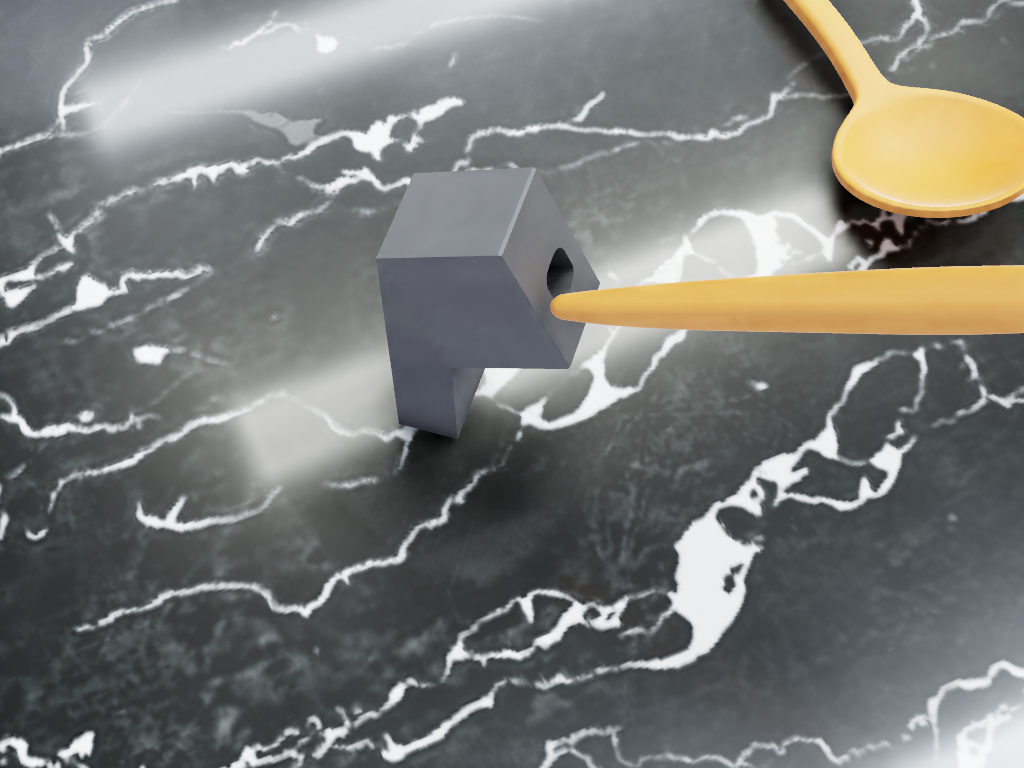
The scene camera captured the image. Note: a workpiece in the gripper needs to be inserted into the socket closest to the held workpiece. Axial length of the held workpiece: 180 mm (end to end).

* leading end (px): (552, 306)
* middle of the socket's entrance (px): (560, 277)
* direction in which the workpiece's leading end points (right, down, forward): [-0.79, -0.01, 0.61]
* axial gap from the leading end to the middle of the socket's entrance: 2 mm
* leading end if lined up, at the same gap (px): (571, 276)
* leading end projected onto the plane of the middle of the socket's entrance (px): (541, 307)
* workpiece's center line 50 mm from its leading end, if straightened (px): (828, 304)
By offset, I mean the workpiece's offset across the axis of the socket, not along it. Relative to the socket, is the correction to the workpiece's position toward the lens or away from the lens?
Away from the lens
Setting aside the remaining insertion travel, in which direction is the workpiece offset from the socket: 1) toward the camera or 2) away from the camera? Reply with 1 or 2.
1
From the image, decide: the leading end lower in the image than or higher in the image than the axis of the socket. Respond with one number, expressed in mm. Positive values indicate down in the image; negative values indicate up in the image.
5
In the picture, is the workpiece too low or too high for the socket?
It's too low in the picture.
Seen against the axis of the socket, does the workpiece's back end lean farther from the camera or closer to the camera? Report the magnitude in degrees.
closer, 8 degrees
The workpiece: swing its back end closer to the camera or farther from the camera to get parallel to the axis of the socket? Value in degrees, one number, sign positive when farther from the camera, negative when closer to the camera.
8
